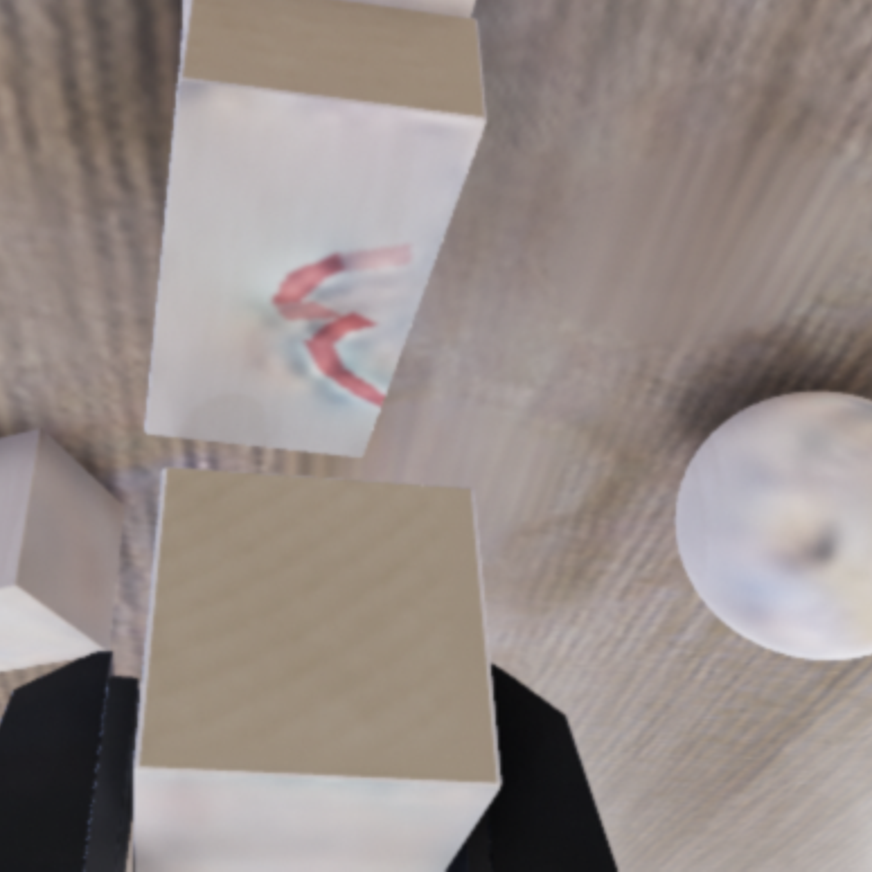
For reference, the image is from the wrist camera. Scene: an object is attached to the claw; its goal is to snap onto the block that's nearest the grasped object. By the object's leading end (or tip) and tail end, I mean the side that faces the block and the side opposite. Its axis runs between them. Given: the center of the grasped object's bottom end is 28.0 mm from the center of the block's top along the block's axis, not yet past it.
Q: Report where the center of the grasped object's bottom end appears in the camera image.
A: (288, 623)
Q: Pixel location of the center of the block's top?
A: (284, 305)
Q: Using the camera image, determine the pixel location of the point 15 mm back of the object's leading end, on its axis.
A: (285, 752)
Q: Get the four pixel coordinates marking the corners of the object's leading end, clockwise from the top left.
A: (162, 463), (475, 485), (375, 733), (153, 722)
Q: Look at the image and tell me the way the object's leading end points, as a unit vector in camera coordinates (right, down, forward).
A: [0.00, -0.79, 0.61]
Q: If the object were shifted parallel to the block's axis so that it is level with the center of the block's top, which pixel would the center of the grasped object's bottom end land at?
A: (295, 419)
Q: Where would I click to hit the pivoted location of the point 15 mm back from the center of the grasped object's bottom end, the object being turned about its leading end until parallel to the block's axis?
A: (283, 754)
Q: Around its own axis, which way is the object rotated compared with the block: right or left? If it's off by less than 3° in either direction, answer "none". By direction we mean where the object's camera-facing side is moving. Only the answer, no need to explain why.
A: none
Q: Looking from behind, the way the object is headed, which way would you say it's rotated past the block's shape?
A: Counterclockwise.
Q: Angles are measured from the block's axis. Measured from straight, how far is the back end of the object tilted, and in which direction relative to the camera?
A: 2°, toward the camera
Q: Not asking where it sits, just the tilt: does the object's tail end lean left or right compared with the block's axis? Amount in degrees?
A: 1° right
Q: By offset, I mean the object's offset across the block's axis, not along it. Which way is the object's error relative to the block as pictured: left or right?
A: Right
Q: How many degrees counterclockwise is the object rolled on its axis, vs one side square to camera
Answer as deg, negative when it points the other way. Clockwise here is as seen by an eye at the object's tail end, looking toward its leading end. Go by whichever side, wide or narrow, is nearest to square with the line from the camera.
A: -5
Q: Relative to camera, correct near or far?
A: Near
